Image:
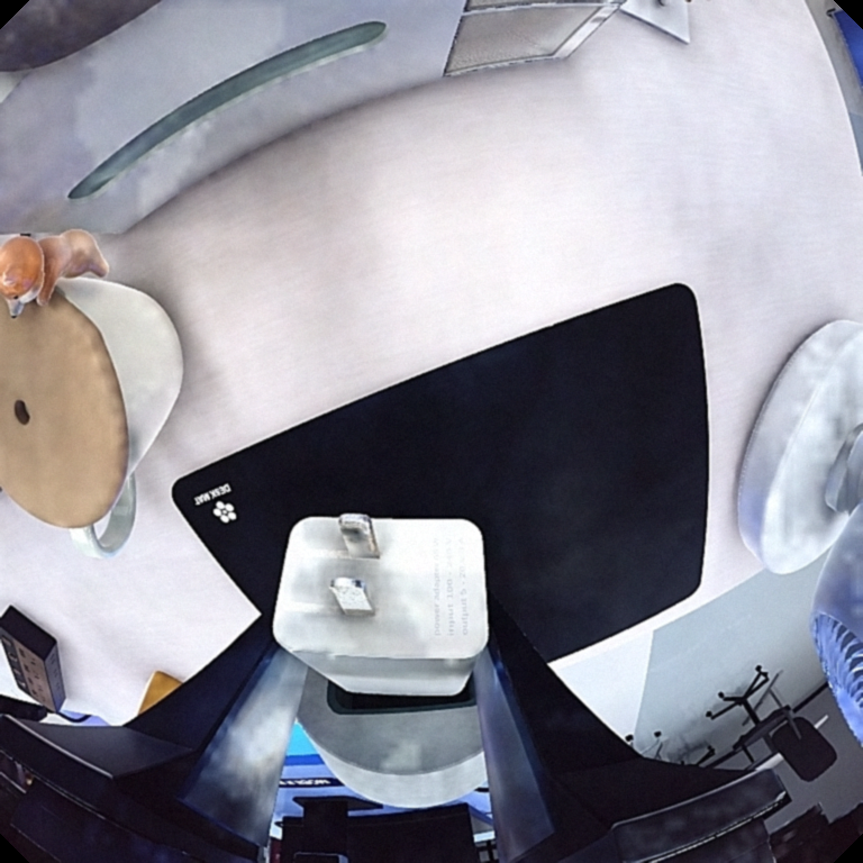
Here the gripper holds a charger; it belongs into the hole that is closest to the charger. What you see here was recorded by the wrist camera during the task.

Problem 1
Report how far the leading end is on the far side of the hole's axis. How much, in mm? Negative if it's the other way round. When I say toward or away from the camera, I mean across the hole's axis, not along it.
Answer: 0
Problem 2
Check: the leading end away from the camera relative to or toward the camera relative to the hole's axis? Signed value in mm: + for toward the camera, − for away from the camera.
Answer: 0
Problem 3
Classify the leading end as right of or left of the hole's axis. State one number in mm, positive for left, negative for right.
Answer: 0
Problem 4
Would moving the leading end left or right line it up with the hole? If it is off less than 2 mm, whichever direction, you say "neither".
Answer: neither
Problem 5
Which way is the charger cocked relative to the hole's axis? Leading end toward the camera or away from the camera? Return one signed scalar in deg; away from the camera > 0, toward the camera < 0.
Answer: 23
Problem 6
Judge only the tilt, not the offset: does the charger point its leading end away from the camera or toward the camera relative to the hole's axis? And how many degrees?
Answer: away, 23°
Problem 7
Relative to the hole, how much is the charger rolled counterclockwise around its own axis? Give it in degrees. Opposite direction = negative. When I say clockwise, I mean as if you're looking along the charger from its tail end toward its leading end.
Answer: -6
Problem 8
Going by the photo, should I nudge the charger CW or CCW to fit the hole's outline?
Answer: Nudge it 6° CCW.
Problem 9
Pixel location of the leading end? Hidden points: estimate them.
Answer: [402, 651]
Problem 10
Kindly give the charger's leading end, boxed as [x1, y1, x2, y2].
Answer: [337, 607, 467, 695]
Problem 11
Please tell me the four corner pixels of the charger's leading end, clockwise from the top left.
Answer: [345, 607], [464, 610], [467, 695], [337, 691]
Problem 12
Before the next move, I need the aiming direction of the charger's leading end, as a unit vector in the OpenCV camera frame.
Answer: [0.01, 0.69, 0.73]
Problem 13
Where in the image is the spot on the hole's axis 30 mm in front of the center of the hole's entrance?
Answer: [398, 610]
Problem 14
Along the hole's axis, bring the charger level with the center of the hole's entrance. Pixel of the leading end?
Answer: [404, 662]
